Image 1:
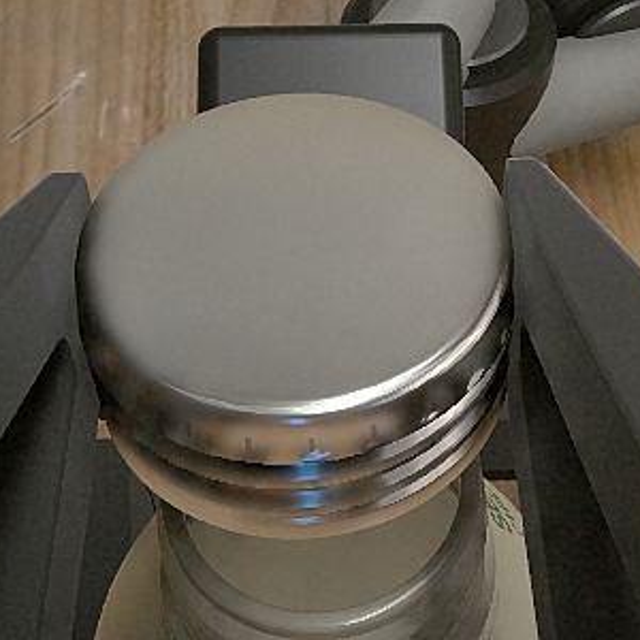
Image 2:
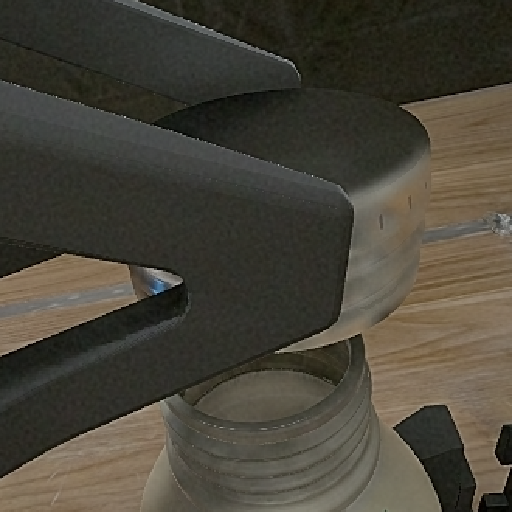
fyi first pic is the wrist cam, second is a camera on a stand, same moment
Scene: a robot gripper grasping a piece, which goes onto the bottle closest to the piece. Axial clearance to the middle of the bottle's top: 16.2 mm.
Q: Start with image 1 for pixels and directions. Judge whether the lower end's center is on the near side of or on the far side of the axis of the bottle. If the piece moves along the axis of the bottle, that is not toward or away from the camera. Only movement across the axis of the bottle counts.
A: Far side

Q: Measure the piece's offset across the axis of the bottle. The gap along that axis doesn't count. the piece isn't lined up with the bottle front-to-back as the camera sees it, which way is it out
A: back, away from the camera

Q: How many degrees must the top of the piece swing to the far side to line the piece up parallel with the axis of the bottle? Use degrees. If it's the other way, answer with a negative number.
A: -3

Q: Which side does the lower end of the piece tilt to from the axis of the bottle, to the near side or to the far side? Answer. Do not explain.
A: Near side
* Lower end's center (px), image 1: (305, 352)
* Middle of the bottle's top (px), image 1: (320, 470)
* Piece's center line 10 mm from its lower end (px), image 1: (299, 284)
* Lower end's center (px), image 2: (269, 257)
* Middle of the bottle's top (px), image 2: (255, 347)
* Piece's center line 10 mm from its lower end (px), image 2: (265, 191)
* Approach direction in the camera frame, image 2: [0.19, 0.75, 0.64]
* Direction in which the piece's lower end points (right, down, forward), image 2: [0.14, 0.76, 0.64]
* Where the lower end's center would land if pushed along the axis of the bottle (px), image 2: (279, 341)
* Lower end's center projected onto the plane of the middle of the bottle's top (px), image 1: (313, 438)

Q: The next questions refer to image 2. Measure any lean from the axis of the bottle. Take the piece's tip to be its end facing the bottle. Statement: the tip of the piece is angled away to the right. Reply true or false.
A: false

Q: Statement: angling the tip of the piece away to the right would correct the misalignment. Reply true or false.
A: true
